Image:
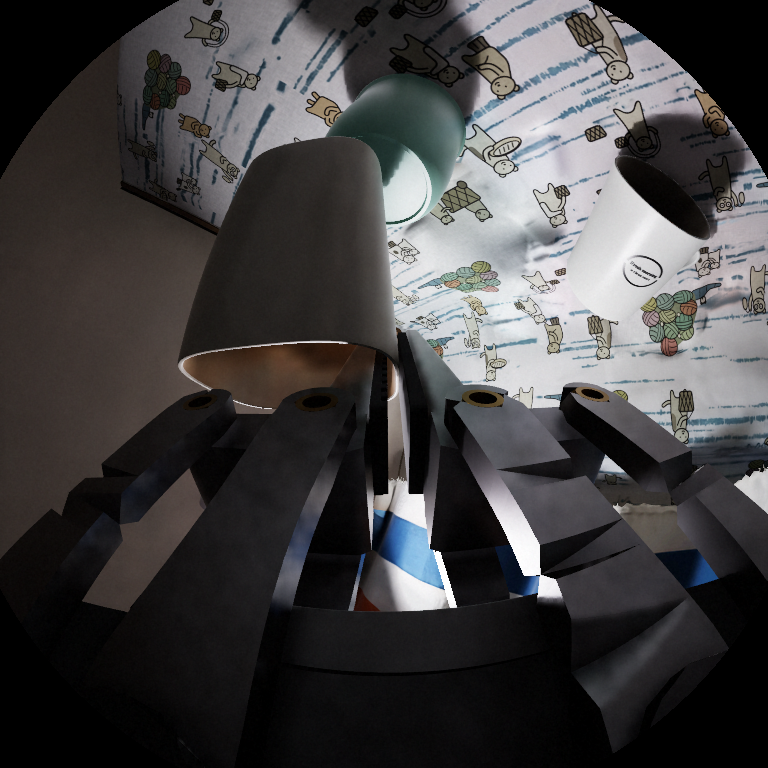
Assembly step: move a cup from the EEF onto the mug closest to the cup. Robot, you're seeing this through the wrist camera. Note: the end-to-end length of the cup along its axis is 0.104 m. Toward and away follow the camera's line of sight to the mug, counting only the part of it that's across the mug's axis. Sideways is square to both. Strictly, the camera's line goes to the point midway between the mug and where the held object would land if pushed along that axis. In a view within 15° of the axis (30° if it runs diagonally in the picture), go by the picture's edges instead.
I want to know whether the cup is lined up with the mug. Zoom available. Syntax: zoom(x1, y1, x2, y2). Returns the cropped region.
zoom(130, 80, 560, 510)
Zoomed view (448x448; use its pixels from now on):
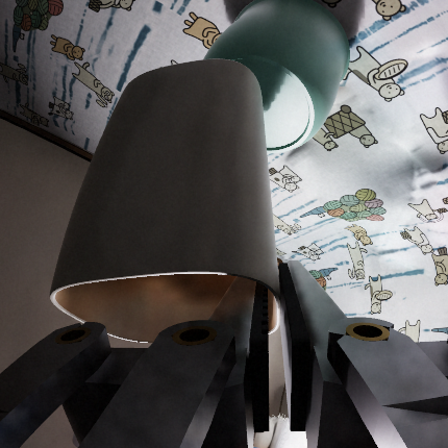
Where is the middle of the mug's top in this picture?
(254, 108)
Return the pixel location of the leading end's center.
(195, 116)
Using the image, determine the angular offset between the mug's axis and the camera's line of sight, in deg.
39°
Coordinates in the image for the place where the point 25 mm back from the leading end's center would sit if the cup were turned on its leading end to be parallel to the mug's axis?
(174, 148)
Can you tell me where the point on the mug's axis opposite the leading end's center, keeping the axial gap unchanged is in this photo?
(241, 132)
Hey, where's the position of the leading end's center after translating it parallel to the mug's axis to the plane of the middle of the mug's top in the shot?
(212, 93)
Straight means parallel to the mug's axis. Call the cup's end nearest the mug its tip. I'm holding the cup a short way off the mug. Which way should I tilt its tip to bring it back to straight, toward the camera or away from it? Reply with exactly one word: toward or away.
toward
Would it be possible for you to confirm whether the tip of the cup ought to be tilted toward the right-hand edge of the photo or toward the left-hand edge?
It ought to be tilted toward the right-hand edge.
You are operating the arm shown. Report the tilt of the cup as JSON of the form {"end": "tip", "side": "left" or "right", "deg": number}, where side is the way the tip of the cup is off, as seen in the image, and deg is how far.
{"end": "tip", "side": "left", "deg": 15}
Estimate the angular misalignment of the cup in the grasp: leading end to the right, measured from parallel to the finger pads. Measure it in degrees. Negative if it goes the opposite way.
-1
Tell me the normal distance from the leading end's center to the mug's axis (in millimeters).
24 mm
